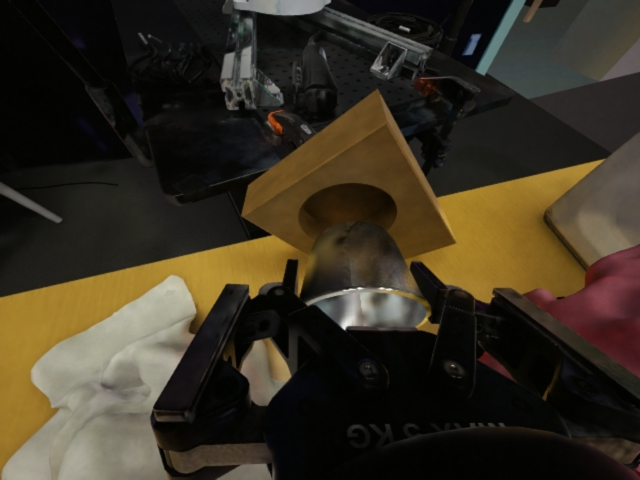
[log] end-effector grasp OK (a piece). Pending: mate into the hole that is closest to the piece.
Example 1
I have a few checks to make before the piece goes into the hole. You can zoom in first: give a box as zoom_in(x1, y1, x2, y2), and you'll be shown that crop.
zoom_in(240, 90, 510, 360)
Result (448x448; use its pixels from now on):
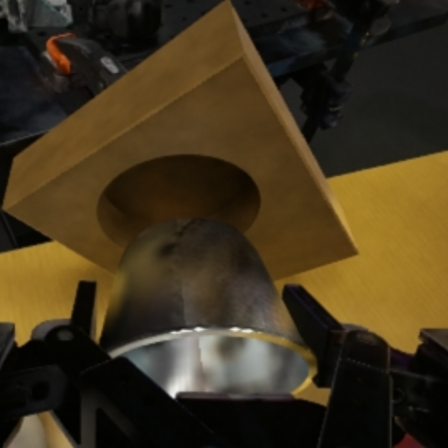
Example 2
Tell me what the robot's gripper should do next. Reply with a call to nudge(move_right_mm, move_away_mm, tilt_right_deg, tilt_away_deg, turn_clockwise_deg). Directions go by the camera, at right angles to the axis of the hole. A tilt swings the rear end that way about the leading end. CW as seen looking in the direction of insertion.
nudge(-2.0, -19.2, 0, 5, 0)
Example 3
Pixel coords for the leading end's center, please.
(186, 259)
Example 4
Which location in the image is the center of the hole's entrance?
(177, 215)
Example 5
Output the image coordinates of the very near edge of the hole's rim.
(171, 155)
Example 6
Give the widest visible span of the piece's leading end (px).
128
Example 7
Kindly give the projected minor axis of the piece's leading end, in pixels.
78
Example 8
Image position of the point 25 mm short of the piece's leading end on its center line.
(191, 307)
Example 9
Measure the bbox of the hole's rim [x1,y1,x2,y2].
[96, 154, 260, 258]
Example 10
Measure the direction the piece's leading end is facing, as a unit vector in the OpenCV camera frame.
[0.00, -0.78, 0.63]
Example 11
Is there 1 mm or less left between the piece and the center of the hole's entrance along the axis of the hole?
no
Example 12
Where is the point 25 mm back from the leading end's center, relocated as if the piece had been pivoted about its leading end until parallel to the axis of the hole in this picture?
(191, 310)
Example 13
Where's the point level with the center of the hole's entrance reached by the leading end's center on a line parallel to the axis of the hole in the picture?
(184, 240)
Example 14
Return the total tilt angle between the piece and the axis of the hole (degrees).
5.4
